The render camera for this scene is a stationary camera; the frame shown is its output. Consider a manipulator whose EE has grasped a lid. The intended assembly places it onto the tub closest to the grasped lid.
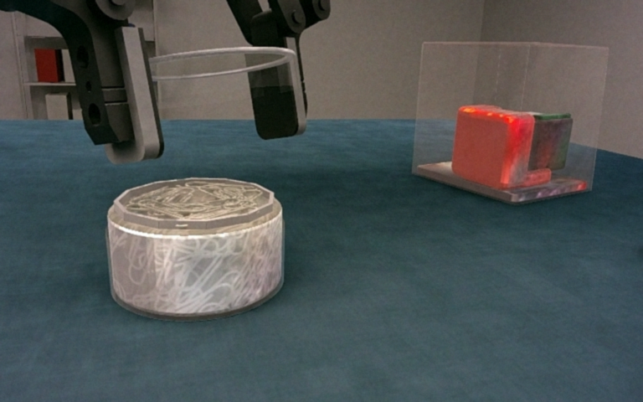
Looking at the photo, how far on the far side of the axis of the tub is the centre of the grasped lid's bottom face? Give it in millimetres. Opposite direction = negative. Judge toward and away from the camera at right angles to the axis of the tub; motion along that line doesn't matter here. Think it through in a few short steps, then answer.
Bottom at [213, 98], tub at [197, 196]
Gap along the axis ≈ 33.1 mm
Pushed straight on, it lands at [215, 189]
Its miss has a component of 6.4 px away from the camera
Scale that way ≈ 0.74 px/mm
Offset = 6.4 / 0.74 = 8.6 mm
So: 8.6

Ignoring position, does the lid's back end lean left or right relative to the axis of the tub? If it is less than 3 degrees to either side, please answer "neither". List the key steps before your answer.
Bottom at [213, 98]
10 mm back along its center line: [208, 69]
If it were straight, that would be at [212, 69]
The difference has a component of 3.9 px left
At about 2.95 px/mm, that's 3.9 / 2.95 = 1.3 mm
Its back end leans asin(1.3 / 10) = 7° that way, so its bottom points right
So: Left

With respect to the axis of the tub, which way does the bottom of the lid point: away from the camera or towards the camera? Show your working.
If it were straight, the lid would be seen about 85° from end-on
It's seen about 94° from end-on
Its back end leans 94 - 85 = 9° away from the camera, so its bottom points towards the camera
So: Towards

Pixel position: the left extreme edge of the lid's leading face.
[122, 109]

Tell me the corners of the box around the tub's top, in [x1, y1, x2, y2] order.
[113, 178, 274, 220]

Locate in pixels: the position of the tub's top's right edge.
[275, 194]

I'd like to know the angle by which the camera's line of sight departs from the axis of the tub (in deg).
74 degrees

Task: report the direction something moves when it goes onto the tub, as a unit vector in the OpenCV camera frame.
[-0.04, 0.96, 0.28]

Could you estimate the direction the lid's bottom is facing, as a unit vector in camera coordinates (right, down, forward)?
[0.13, 0.98, 0.16]
